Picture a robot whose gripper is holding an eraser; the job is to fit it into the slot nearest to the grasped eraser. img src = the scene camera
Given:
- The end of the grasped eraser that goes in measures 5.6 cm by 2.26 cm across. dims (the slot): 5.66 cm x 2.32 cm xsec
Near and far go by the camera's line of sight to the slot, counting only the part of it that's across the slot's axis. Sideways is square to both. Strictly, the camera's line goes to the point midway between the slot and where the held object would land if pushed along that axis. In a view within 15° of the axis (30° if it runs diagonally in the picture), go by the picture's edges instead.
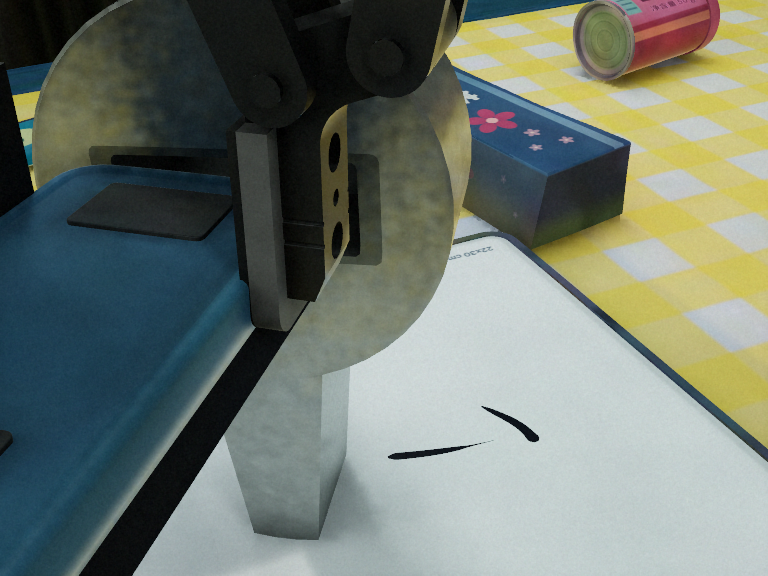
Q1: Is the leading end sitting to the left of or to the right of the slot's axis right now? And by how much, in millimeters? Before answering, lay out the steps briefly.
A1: Leading end at (202, 219), slot at (236, 205)
Gap along the axis ≈ 11.0 mm
Pushed straight in, it lands at (219, 196)
Its miss has a component of 18.9 px to the left
Scale that way ≈ 4.54 px/mm
Offset = 18.9 / 4.54 = 4.2 mm
=> 4.2 mm left

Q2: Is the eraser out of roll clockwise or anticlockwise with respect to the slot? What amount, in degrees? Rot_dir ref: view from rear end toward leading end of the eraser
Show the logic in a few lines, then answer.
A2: Across its leading end, its midline runs from (108, 207) to (302, 231)
Matched to the slot, that would run from (108, 210) to (301, 227)
So it's rolled about 2° clockwise
=> 2° clockwise

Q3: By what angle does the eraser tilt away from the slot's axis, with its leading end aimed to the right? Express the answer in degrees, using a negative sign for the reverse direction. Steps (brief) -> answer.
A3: Leading end at (202, 219)
50 mm back along its center line: (75, 348)
If it were straight, that would be at (98, 355)
The difference has a component of 23.5 px to the left
At about 6.08 px/mm, that's 23.5 / 6.08 = 3.9 mm
Its rear end leans asin(3.9 / 50) = 4° that way, so its leading end points to the right
=> 4
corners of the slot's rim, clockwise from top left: (109, 153), (355, 162), (362, 257), (129, 244)
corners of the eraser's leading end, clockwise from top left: (99, 160), (298, 182), (304, 277), (116, 252)
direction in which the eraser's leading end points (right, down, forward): [0.27, -0.50, 0.83]
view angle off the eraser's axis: 38°
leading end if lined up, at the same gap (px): (220, 228)
